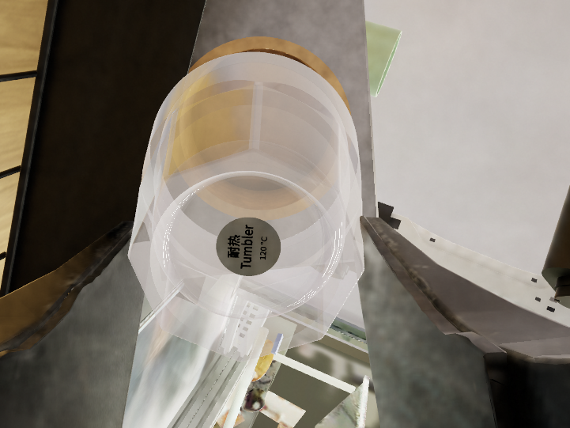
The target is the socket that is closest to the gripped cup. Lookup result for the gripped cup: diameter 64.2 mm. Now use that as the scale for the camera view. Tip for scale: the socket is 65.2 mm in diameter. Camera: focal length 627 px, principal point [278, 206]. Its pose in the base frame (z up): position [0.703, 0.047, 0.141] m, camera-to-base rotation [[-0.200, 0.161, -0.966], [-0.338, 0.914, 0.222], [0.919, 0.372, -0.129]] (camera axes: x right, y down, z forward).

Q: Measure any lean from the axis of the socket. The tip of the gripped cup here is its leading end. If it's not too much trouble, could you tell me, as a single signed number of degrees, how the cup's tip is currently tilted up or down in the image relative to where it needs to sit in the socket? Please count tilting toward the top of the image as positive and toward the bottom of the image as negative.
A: +7°
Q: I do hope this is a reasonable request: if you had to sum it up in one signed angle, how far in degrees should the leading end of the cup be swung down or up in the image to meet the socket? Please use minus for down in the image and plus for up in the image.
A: -7°
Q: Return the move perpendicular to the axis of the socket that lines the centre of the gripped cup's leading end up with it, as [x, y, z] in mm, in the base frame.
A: [-0.1, -0.7, 0.5]
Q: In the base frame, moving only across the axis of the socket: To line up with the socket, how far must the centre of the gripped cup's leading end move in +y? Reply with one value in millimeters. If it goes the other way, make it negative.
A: -1
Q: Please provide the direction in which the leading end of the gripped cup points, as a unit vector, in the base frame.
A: [-0.96, -0.12, -0.27]
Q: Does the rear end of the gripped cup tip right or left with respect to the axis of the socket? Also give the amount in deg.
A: 0°
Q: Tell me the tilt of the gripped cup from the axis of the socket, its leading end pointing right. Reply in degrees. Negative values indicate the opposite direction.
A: 0
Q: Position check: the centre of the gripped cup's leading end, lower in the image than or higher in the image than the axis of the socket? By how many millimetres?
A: lower, 1 mm
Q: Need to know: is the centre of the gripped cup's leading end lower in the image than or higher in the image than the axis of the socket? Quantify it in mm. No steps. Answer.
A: lower, 1 mm
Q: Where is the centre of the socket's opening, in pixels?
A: [260, 131]
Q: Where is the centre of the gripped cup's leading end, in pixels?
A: [254, 157]
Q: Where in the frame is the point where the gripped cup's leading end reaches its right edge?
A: [358, 157]
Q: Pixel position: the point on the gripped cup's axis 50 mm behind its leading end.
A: [250, 219]
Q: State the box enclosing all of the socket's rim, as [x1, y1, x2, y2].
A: [179, 48, 341, 209]
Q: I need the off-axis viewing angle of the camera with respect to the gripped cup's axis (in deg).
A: 17°
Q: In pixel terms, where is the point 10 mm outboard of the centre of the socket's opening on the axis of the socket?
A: [259, 134]
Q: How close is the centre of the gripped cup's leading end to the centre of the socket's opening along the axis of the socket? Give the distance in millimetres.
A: Can't tell exactly when looking along the axis: about 50 to 76 mm. A side view would settle it.
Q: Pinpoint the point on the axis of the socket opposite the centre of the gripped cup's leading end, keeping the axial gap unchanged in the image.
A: [256, 156]
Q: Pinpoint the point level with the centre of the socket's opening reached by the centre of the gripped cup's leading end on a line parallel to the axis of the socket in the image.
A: [258, 133]
